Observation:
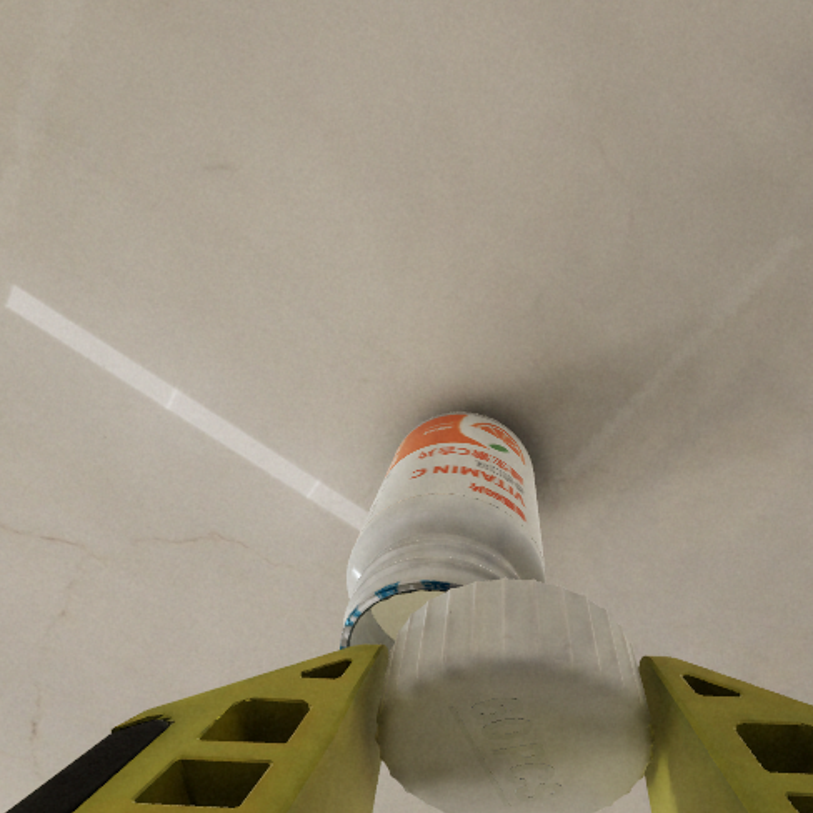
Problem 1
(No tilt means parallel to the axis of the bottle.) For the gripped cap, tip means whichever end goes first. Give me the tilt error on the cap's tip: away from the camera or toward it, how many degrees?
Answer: Toward the camera, 3.3°
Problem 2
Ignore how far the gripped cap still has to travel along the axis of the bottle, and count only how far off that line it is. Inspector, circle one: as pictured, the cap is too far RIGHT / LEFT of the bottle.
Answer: Right
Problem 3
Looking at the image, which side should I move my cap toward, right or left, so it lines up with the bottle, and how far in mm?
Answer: Left, 13.7 mm
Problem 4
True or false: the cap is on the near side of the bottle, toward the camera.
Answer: True
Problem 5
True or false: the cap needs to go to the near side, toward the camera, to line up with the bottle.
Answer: False
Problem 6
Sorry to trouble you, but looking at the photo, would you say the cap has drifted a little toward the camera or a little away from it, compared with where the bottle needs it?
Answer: toward
